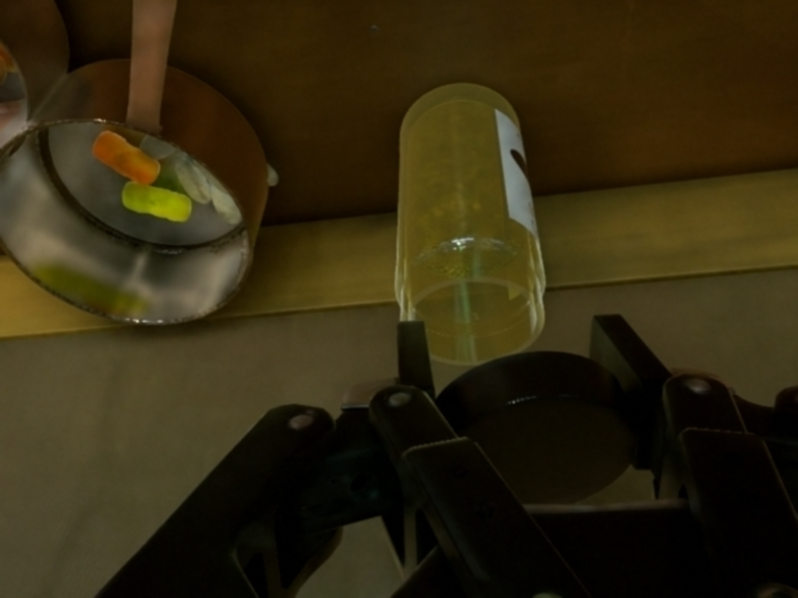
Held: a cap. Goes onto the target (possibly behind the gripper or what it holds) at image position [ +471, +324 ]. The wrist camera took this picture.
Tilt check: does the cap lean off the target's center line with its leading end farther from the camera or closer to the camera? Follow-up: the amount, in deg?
6° farther
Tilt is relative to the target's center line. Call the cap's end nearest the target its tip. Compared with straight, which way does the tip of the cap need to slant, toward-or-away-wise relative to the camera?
Toward the camera
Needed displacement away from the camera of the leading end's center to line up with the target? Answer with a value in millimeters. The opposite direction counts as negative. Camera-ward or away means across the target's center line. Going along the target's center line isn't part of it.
7.5
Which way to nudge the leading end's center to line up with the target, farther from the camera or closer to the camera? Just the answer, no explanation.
Farther
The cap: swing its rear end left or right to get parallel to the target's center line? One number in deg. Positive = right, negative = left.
-6
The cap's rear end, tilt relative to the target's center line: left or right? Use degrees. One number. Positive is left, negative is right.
-6
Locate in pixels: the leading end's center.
(524, 416)
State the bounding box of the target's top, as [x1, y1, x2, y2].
[400, 276, 544, 365]
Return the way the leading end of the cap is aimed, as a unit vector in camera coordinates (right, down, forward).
[-0.06, -0.68, 0.73]
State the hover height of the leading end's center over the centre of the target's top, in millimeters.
33.4
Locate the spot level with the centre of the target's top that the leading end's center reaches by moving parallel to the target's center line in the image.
(510, 303)
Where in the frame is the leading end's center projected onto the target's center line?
(479, 435)
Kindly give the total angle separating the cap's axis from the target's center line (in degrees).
8
